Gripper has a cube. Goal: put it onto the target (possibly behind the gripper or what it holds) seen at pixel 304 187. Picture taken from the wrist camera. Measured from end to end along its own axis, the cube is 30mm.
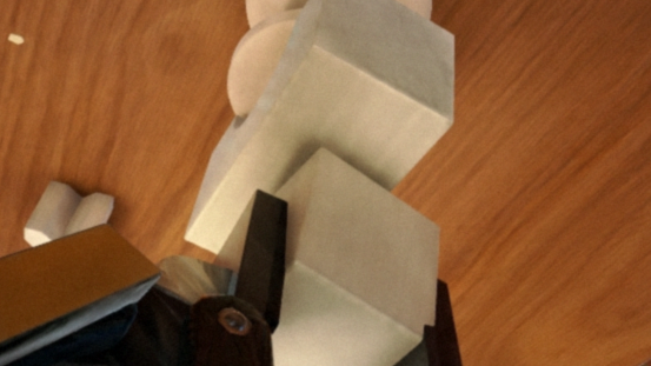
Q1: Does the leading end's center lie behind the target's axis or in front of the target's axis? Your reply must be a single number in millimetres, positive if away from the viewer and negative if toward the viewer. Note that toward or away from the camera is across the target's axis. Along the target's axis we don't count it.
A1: 3.6

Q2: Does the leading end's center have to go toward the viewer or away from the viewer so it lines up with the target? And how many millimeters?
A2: toward, 3.6 mm

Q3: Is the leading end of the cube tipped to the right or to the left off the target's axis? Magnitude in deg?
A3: right, 1 degree

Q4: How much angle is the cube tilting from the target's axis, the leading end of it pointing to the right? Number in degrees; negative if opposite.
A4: 1

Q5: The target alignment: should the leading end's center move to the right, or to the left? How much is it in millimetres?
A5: left, 8.2 mm

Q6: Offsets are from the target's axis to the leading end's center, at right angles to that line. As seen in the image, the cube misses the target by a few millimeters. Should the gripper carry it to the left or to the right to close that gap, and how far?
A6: To the left, 8.2 mm

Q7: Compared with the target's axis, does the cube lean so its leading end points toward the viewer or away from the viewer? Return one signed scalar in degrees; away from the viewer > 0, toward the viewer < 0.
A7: 2

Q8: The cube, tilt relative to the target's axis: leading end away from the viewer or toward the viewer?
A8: away

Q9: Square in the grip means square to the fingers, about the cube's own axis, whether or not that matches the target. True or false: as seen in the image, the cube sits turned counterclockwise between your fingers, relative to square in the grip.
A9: False

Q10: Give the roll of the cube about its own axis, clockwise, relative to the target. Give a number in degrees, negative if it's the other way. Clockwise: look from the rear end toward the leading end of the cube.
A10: 7

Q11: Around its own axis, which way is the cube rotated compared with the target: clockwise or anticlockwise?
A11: clockwise

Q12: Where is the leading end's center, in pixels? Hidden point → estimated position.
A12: [339, 224]

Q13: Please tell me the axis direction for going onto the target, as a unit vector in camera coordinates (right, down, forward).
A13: [0.14, -0.70, 0.70]

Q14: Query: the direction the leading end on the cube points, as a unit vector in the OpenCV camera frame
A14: [0.16, -0.67, 0.72]

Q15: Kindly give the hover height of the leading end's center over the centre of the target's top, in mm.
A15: 4.6 mm

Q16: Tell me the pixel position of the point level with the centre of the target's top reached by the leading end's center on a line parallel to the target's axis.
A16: [341, 208]

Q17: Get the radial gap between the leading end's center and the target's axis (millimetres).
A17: 9.0 mm
